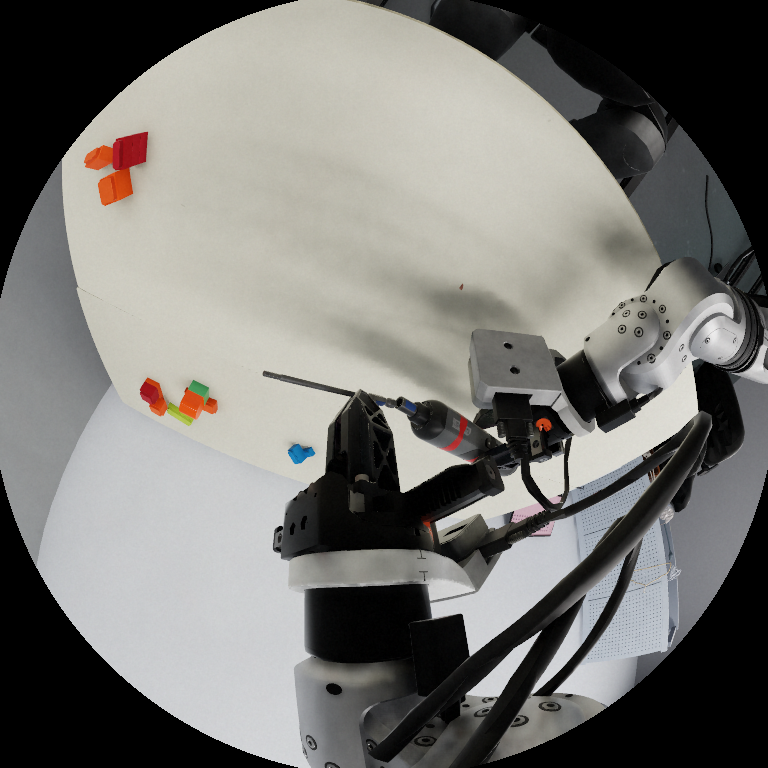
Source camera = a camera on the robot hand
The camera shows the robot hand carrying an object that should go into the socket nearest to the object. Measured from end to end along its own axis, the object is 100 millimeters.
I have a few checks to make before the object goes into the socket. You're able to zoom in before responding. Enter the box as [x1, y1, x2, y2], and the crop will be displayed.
[340, 340, 440, 440]
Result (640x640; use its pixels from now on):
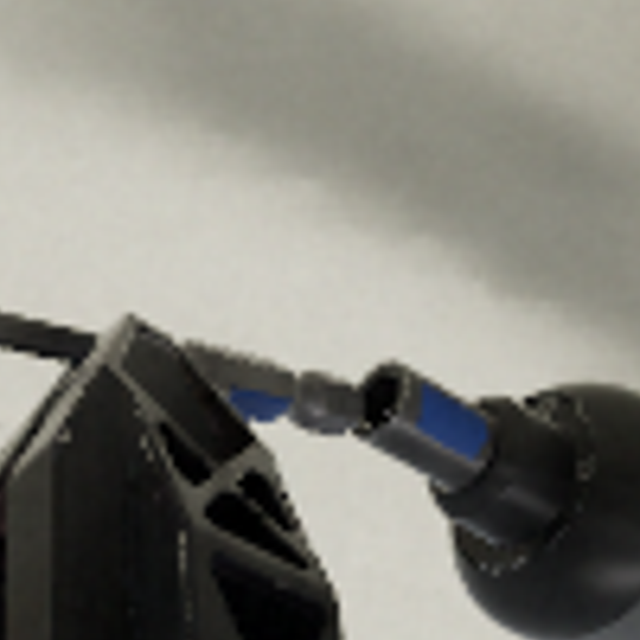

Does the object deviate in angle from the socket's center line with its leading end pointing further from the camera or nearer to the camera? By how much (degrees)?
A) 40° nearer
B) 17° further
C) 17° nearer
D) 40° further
B

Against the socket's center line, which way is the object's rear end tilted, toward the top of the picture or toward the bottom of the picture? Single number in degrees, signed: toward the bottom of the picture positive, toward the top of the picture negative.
11

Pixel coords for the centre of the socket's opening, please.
(376, 398)

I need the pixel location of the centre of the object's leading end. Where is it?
(345, 408)

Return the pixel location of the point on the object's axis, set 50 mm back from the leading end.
(4, 330)

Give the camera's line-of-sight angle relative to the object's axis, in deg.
41°

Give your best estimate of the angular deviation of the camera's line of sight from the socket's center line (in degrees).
56°

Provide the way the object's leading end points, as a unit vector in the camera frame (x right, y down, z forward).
[0.66, 0.20, 0.72]

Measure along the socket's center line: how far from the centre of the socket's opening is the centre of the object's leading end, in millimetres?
3.3 mm
